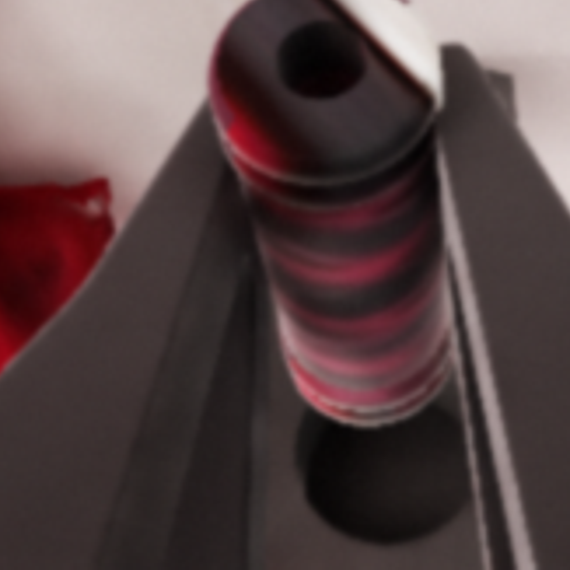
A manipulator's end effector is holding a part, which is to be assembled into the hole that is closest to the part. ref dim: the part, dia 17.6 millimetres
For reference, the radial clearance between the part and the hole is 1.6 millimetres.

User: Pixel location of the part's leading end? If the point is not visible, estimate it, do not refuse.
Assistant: [371, 345]

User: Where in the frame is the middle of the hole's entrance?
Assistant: [388, 448]

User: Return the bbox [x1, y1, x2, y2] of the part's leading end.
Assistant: [286, 267, 455, 428]

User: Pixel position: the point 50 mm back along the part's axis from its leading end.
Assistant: [326, 89]

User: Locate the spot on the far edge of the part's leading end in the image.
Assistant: [356, 269]

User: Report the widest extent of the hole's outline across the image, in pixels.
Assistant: 190 px

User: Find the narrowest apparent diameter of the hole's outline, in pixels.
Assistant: 183 px

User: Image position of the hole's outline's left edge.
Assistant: [295, 467]

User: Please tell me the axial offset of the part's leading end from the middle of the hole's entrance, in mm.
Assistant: 14.9 mm

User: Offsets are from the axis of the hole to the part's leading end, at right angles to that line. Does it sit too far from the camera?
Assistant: Yes.

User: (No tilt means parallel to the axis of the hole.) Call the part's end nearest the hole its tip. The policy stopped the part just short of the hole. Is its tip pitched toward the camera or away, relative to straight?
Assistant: Its tip is pitched away from the camera.

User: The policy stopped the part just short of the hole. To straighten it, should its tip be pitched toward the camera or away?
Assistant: Its tip should be pitched toward the camera.

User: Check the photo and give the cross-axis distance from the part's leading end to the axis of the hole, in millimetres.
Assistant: 5.5 mm
